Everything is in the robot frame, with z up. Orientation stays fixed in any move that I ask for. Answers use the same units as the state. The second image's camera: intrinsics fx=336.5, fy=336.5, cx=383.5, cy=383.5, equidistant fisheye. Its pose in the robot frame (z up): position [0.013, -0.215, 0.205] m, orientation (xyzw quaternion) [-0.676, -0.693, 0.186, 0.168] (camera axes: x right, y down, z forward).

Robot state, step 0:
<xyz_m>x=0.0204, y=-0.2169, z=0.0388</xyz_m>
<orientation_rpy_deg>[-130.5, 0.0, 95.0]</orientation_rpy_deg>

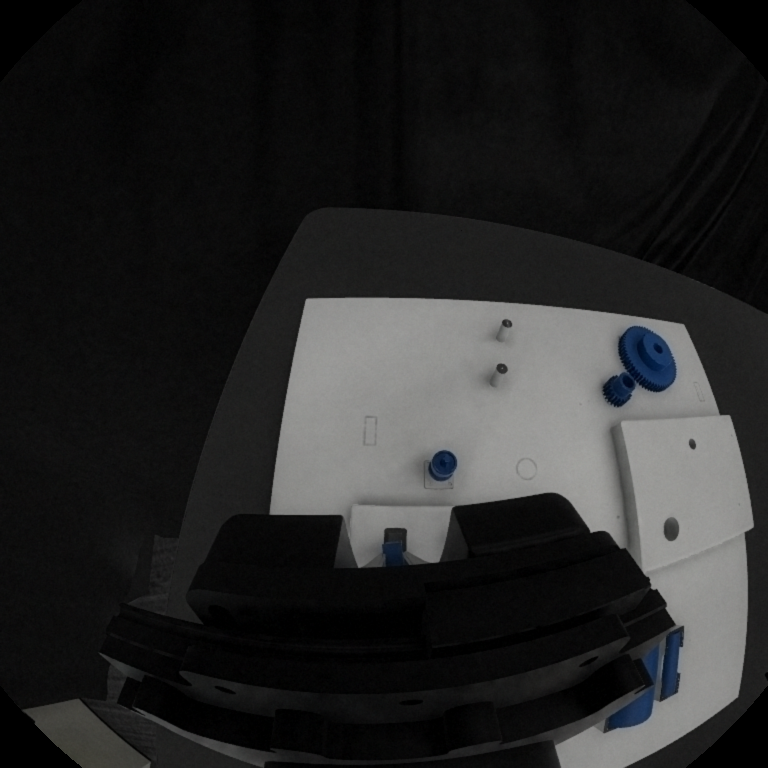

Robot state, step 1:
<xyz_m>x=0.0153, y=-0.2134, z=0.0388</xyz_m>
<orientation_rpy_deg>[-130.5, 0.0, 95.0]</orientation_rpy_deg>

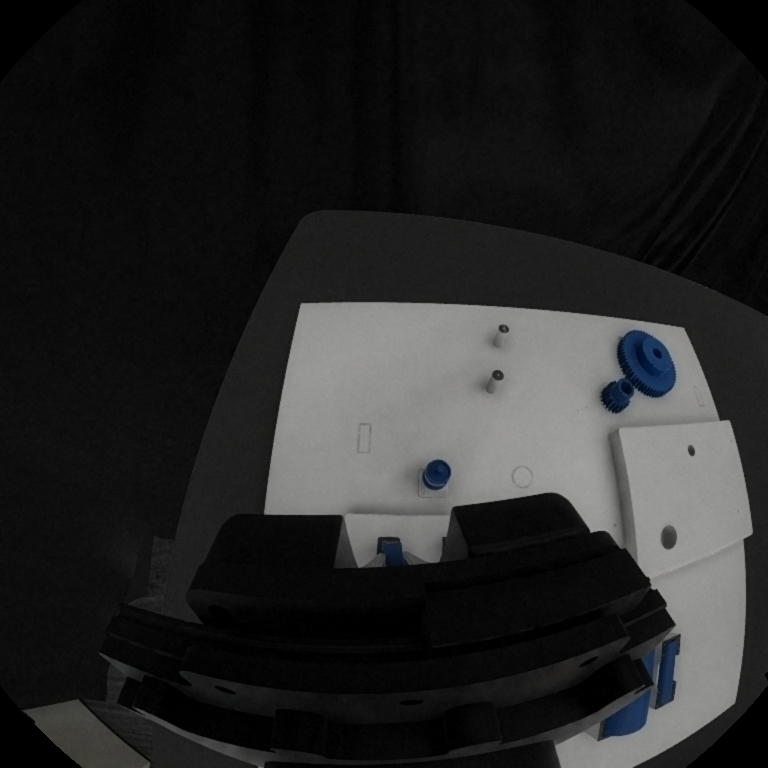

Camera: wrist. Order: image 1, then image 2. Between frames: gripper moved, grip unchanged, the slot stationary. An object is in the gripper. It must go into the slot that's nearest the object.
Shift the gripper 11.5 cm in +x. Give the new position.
x=0.1303, y=-0.2134, z=0.0388

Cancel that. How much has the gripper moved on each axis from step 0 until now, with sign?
x=-0.0051, y=0.0035, z=0.0000

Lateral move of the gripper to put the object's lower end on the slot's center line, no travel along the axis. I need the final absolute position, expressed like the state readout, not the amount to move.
x=0.0158, y=-0.2163, z=0.0388
